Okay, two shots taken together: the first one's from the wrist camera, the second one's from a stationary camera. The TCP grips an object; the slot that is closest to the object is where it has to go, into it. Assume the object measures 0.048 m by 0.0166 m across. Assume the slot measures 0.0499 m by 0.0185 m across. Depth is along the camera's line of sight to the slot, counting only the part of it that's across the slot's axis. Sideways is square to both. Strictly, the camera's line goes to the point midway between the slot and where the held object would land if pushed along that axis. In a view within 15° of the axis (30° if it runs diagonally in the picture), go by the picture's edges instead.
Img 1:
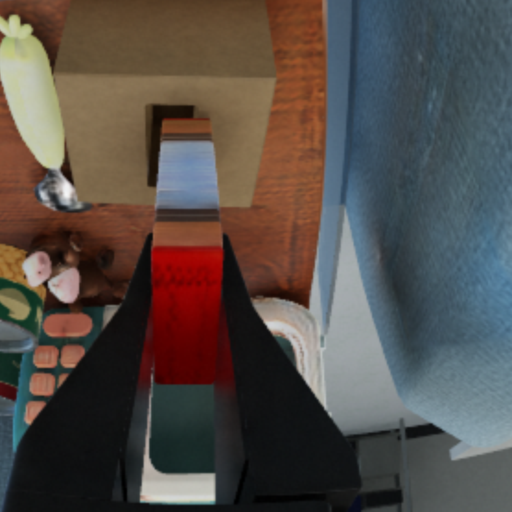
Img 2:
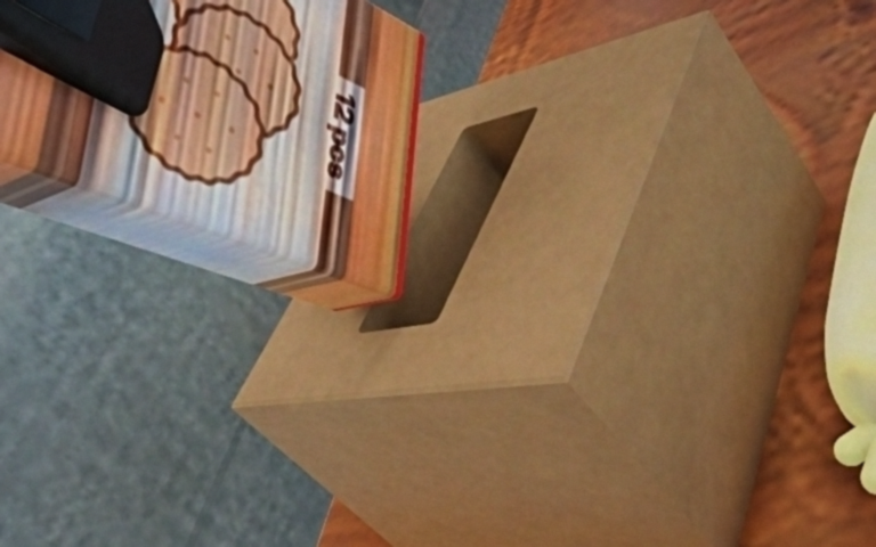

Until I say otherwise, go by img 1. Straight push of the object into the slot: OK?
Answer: Not yet. Swing the object's back end 24.5° away from the viewer, pivoting on its leading end. Shift the object 5.9 mm to the left. Then push it straight in.
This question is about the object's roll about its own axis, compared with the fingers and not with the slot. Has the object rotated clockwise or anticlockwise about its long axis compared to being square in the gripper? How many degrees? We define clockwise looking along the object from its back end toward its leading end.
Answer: Anticlockwise, 1.0°
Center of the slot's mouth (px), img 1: (170, 149)
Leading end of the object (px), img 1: (186, 178)
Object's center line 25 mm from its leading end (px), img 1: (186, 217)
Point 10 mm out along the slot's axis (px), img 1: (170, 171)
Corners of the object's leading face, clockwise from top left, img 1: (162, 117), (211, 117), (207, 233), (163, 232)
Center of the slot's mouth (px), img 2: (451, 215)
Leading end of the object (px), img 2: (382, 172)
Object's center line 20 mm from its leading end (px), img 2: (291, 130)
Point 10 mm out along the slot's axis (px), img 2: (417, 176)
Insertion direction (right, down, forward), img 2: [0.58, 0.64, 0.50]
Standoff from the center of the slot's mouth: 12.9 mm
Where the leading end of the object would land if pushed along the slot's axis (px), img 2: (426, 221)
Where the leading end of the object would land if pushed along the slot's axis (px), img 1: (186, 150)
